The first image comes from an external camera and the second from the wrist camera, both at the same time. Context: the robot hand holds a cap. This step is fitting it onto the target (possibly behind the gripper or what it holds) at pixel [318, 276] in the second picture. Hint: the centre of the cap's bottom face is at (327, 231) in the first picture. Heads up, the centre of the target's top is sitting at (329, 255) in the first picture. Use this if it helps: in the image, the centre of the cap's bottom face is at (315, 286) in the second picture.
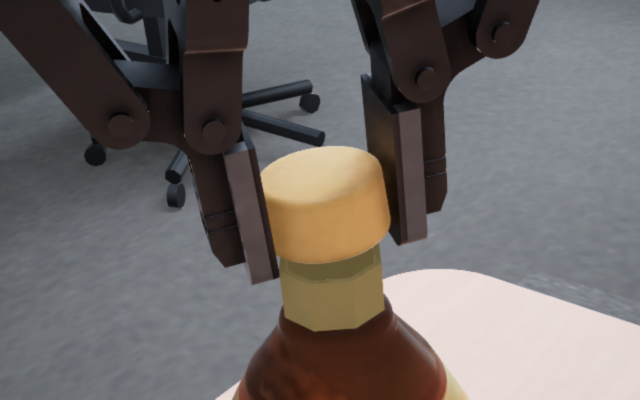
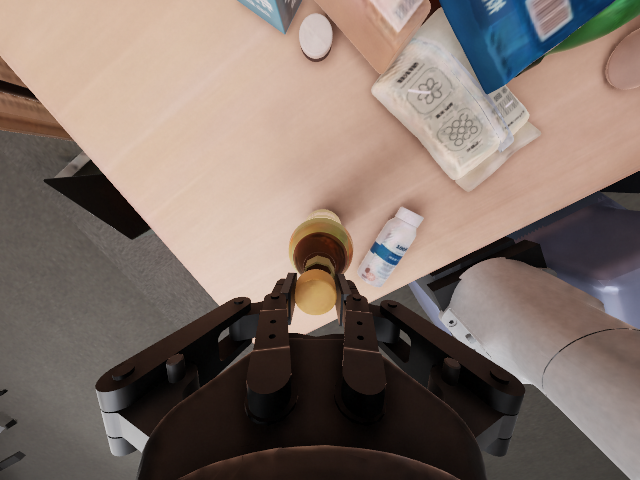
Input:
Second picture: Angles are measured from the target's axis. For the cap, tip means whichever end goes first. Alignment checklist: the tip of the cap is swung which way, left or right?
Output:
left

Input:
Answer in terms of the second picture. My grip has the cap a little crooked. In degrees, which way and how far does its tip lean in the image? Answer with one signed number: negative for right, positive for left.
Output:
4°

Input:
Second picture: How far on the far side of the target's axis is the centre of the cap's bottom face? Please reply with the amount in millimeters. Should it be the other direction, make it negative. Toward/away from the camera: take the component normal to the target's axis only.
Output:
8

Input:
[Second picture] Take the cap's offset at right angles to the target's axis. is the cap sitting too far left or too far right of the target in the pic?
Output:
too far left

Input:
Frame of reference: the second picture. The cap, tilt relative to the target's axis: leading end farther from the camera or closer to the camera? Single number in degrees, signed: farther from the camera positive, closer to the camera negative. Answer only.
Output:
0
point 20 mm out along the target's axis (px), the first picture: (322, 180)
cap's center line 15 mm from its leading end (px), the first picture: (318, 176)
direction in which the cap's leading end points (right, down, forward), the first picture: [0.15, 0.87, 0.46]
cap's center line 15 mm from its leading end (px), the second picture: (315, 297)
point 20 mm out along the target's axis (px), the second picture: (317, 290)
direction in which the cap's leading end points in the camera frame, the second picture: [-0.02, -0.30, 0.95]
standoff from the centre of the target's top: 2 mm
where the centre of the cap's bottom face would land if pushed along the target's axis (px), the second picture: (315, 285)
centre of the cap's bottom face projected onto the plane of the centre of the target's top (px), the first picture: (328, 239)

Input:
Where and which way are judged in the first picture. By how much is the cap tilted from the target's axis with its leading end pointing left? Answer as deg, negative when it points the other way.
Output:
-4

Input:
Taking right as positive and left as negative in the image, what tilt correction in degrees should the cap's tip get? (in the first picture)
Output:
-4°
